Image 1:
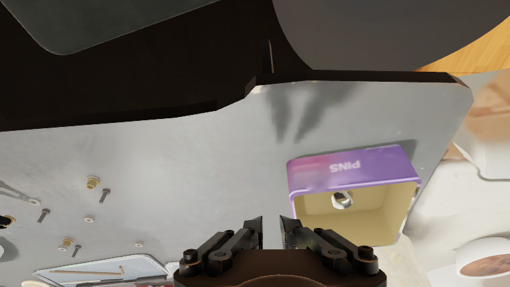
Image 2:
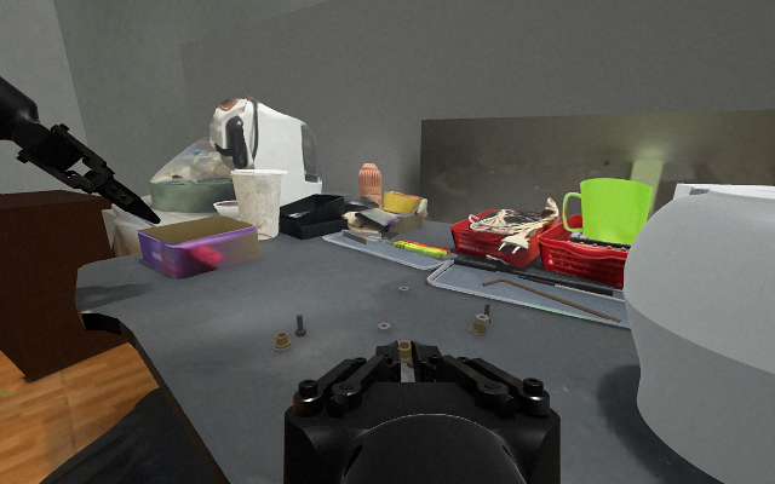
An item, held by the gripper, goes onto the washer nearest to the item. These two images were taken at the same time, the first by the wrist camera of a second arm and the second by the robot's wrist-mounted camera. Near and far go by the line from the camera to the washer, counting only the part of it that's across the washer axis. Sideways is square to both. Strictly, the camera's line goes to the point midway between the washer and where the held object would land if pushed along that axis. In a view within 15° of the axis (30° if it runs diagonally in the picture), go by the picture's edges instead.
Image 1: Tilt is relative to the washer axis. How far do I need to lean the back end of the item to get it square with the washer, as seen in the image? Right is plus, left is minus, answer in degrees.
8°
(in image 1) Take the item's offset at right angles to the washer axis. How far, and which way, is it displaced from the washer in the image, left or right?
10.1 mm left
